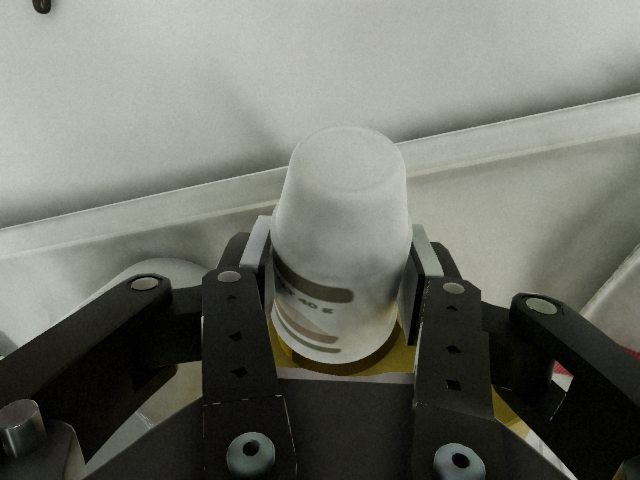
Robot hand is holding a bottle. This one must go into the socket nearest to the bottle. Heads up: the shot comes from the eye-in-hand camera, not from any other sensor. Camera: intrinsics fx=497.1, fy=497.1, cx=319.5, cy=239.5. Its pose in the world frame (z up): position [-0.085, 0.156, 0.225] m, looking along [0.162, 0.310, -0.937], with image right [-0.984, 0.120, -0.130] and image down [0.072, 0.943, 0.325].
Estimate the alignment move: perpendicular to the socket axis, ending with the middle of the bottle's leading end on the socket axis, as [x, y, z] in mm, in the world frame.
[-0.6, 0.1, 0.1]

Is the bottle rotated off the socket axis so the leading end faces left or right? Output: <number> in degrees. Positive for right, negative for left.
-11

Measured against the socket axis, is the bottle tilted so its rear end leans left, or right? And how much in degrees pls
right, 11°

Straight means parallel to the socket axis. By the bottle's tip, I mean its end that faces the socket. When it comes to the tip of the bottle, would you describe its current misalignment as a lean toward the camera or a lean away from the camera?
Away

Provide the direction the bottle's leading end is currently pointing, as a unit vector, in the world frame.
[0.20, 0.81, -0.55]

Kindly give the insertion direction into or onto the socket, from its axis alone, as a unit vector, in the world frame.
[0.00, 0.83, -0.56]

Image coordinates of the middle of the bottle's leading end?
(333, 305)

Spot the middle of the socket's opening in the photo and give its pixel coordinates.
(338, 315)

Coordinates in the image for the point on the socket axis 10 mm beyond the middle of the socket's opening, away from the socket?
(334, 301)

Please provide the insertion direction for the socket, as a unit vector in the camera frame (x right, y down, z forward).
[0.17, 0.60, 0.78]

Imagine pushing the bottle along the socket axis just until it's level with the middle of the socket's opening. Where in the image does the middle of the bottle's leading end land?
(336, 315)
